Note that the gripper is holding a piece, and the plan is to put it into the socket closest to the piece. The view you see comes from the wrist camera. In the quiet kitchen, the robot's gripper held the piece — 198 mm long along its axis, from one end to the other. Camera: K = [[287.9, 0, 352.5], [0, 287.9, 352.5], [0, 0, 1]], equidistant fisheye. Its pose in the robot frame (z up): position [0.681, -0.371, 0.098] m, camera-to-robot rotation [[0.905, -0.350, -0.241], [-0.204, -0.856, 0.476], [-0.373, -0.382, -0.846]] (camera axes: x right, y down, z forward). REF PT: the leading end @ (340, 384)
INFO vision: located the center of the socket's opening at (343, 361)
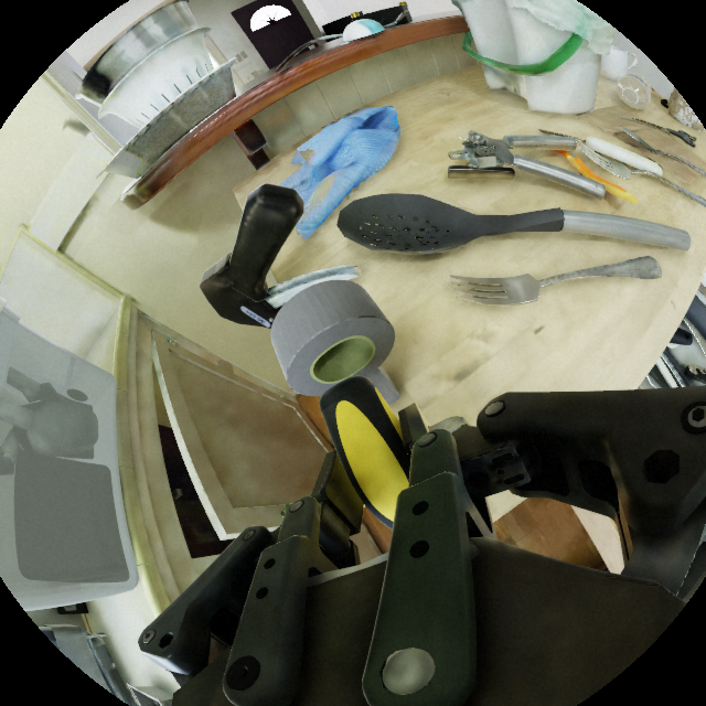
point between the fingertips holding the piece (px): (380, 446)
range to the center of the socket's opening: 12.9 cm
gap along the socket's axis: 1.23 cm
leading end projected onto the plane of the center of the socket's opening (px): (328, 361)
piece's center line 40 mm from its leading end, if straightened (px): (387, 471)

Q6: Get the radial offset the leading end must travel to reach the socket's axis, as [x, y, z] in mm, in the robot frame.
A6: [4.3, 1.2, -7.3]

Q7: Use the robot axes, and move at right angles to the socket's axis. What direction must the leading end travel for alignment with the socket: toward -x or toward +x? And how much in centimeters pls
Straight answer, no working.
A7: +x, 0.43 cm

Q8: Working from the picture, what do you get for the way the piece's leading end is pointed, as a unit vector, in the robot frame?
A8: [-0.19, 0.95, 0.26]

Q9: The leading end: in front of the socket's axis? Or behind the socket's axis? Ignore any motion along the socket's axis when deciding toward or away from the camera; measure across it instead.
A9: in front

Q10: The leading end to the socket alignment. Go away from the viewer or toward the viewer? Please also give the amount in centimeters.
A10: away, 0.62 cm

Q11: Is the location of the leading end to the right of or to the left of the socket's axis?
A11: left

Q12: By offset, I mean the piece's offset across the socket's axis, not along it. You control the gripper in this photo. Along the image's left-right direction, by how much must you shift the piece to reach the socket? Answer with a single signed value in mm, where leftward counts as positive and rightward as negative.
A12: -5.9 mm

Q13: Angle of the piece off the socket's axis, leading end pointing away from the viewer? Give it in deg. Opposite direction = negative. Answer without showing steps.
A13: -16

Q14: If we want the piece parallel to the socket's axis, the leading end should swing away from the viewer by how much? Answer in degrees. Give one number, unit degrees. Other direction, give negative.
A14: 16

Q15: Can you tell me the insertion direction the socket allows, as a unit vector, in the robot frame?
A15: [-0.26, 0.96, 0.00]
